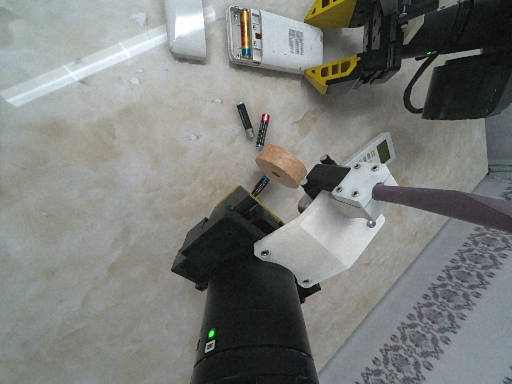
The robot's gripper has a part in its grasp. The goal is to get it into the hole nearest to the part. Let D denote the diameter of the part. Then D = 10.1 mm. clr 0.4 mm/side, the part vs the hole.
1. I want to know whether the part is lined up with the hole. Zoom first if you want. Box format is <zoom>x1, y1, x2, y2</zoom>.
<zoom>210, 140, 310, 240</zoom>
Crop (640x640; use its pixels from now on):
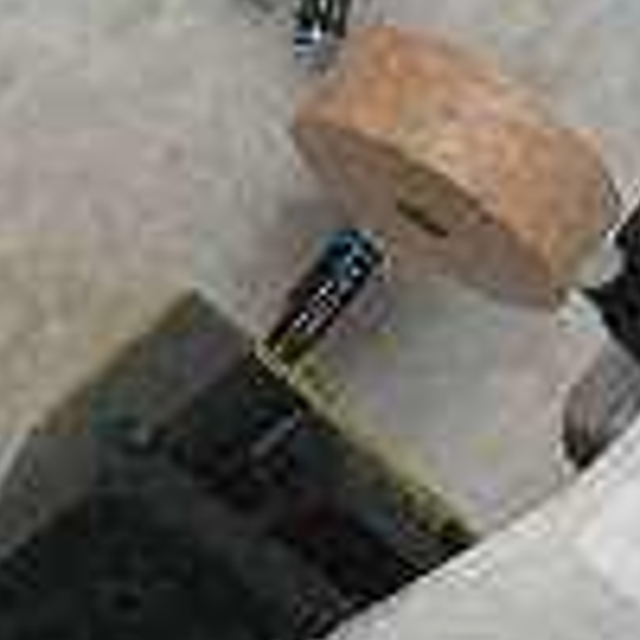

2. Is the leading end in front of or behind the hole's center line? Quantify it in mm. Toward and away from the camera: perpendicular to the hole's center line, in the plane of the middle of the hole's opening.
Can't tell exactly from this view: somewhere between 6.0 mm in front and 12.0 mm behind. A closer look or another angle would help.

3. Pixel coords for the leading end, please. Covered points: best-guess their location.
(363, 242)

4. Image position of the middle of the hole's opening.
(421, 219)

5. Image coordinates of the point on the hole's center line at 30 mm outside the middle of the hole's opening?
(321, 363)

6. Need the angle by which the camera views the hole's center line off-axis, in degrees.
75

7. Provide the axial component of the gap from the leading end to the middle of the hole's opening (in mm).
7.1

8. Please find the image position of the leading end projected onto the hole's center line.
(397, 253)

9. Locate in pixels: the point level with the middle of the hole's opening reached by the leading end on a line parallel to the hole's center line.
(386, 209)
